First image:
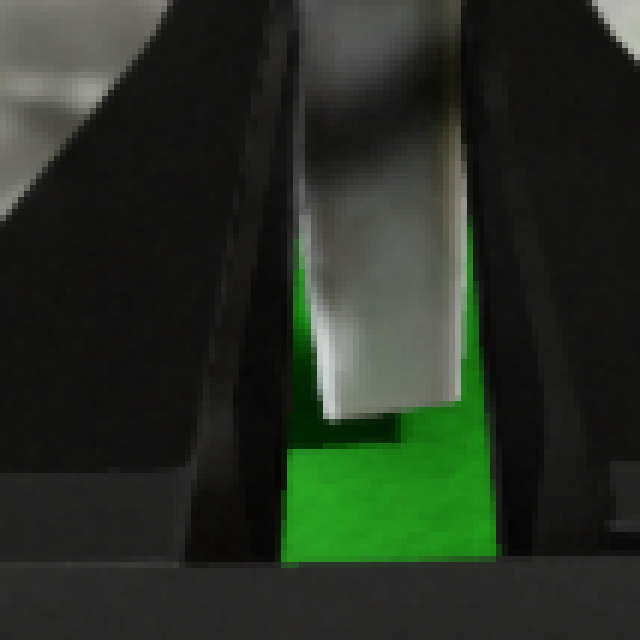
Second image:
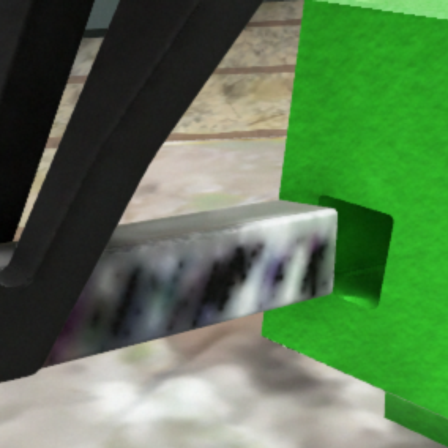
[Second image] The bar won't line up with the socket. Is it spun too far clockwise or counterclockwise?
It's spun 7° too far counterclockwise.

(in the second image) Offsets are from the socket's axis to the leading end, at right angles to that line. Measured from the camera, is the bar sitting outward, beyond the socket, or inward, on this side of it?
Outward

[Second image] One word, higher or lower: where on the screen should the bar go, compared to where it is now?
lower

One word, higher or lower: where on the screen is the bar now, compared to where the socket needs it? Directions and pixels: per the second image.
higher

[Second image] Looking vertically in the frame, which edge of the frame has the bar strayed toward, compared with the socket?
The top edge
